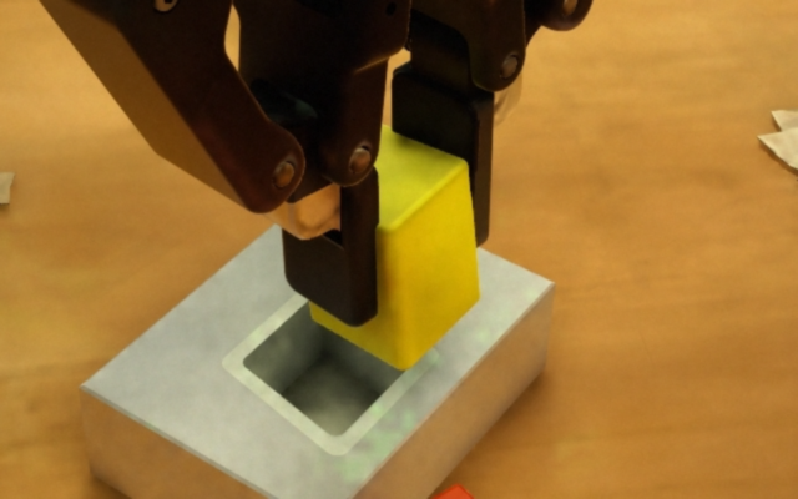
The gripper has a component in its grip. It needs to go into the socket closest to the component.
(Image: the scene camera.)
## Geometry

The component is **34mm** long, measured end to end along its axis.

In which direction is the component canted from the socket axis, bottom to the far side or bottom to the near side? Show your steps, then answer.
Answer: Bottom at (396, 311)
30 mm back along its center line: (380, 189)
If it were straight, that would be at (400, 200)
The difference has a component of 11.8 px to the far side
At about 3.2 px/mm, that's 11.8 / 3.2 = 3.7 mm
Its top leans asin(3.7 / 30) = 7° that way, so its bottom points to the near side
Final answer: near side

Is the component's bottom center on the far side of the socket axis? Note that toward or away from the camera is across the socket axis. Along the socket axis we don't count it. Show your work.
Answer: Bottom at (396, 311), socket at (330, 359)
Gap along the axis ≈ 10.6 mm
Pushed straight in, it lands at (394, 347)
Its miss has a component of 13.4 px to the far side
Scale that way ≈ 3.33 px/mm
Offset = 13.4 / 3.33 = 4.0 mm
Final answer: yes

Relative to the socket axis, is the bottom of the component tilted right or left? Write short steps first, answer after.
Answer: Bottom at (396, 311)
30 mm back along its center line: (380, 189)
If it were straight, that would be at (400, 200)
The difference has a component of 20.0 px left
At about 5.07 px/mm, that's 20.0 / 5.07 = 3.9 mm
Its top leans asin(3.9 / 30) = 7° that way, so its bottom points right
Final answer: right
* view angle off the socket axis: 45°
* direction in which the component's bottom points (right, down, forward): [0.10, 0.82, 0.56]
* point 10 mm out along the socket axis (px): (330, 325)
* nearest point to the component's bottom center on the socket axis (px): (330, 323)
